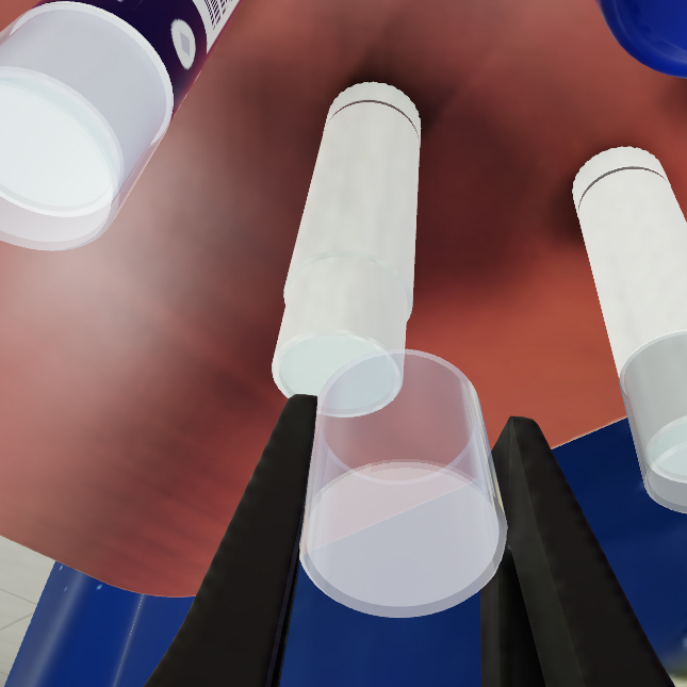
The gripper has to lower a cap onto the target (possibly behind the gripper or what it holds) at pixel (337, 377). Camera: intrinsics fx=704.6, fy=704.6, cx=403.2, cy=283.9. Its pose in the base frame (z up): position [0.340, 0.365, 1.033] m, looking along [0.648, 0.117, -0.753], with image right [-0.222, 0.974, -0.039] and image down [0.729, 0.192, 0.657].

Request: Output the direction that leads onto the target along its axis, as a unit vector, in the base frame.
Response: [0.00, 0.00, -1.00]

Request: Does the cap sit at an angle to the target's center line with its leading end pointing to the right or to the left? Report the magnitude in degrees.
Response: 2 degrees left

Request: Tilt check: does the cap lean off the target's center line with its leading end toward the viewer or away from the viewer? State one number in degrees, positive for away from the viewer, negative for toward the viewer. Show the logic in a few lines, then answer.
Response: If it were straight, the cap would be seen about 52° from end-on
It's seen about 36° from end-on
Its tail end leans 52 - 36 = 16° toward the viewer, so its leading end points away from the viewer
Answer: 16

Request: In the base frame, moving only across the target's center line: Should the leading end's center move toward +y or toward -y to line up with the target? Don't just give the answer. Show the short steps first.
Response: Move to the right ≈ -10.3 mm, along [-0.12, 0.99, 0.00]
Move away from the viewer ≈ 7.3 mm, along [0.99, 0.12, 0.00]
y: -10.3 × 0.99 + 7.3 × 0.12 = -9.3 mm
Answer: -y

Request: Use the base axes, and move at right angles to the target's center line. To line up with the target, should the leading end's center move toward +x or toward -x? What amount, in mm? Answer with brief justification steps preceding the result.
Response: Move to the right ≈ -10.3 mm, along [-0.12, 0.99, 0.00]
Move away from the viewer ≈ 7.3 mm, along [0.99, 0.12, 0.00]
x: -10.3 × -0.12 + 7.3 × 0.99 = 8.5 mm
Answer: 8.5 mm +x

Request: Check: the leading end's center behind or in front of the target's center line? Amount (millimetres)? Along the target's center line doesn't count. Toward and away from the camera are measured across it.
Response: 7.3 mm in front

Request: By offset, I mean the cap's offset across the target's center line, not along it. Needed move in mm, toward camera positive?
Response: -7.3 mm

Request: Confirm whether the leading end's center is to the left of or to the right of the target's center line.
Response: right

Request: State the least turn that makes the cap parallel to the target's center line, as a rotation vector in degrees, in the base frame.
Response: [0, 16, 0]
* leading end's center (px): (398, 420)
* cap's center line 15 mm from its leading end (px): (400, 489)
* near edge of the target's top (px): (340, 330)
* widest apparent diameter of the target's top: 131 px
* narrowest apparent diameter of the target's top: 86 px
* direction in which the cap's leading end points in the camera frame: [-0.03, -0.43, 0.90]
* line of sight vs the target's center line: 49 degrees
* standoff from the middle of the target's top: 13.5 mm
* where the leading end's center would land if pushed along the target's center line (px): (401, 354)
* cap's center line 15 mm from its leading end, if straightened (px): (393, 510)
